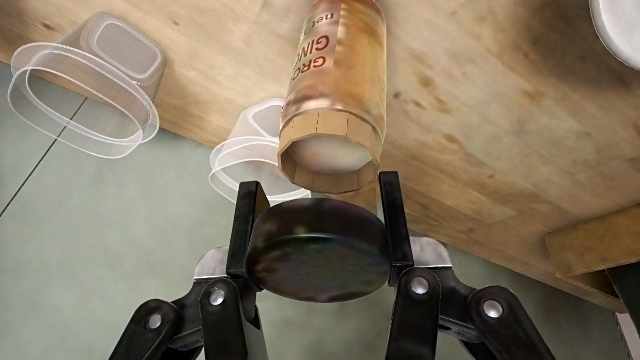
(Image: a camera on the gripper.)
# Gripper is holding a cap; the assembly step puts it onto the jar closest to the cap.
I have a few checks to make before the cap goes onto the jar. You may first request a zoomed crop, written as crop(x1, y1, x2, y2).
crop(230, 100, 460, 330)
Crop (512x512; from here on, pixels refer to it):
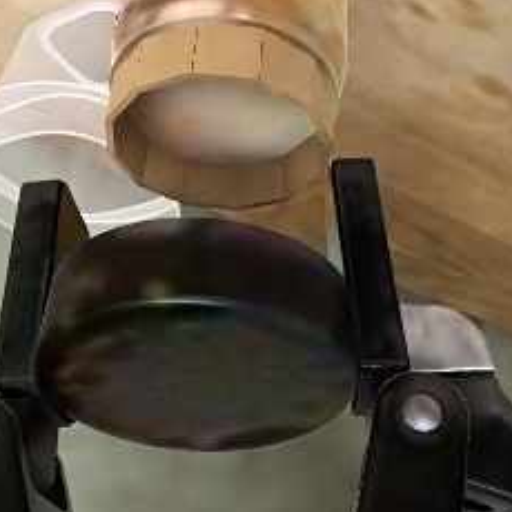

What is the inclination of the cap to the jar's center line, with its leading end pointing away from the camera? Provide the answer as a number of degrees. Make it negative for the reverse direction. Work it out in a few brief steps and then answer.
Leading end at [200, 305]
10 mm back along its center line: [198, 362]
If it were straight, that would be at [194, 365]
The difference has a component of 2.8 px towards the camera
At about 2.26 px/mm, that's 2.8 / 2.26 = 1.2 mm
Its tail end leans asin(1.2 / 10) = 7° that way, so its leading end points away from the camera
=> 7

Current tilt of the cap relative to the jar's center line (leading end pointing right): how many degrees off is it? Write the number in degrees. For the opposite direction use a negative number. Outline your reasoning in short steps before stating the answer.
Leading end at [200, 305]
10 mm back along its center line: [198, 362]
If it were straight, that would be at [194, 365]
The difference has a component of 3.6 px right
At about 6.5 px/mm, that's 3.6 / 6.5 = 0.6 mm
Its tail end leans asin(0.6 / 10) = 3° that way, so its leading end points left
=> -3
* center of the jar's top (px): [217, 149]
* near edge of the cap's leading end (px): [209, 214]
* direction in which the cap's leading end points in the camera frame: [0.04, -0.76, 0.65]
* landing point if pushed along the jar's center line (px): [217, 151]
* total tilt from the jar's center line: 8°
